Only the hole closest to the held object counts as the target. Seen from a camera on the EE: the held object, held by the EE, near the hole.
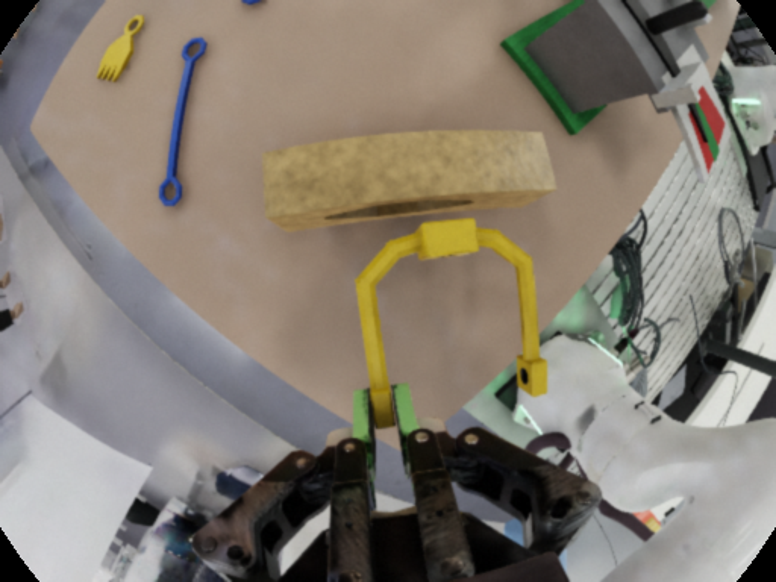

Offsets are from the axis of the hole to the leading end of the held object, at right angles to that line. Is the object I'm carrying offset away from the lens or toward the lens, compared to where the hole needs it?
It's offset toward the lens.

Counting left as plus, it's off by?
-20.5 mm
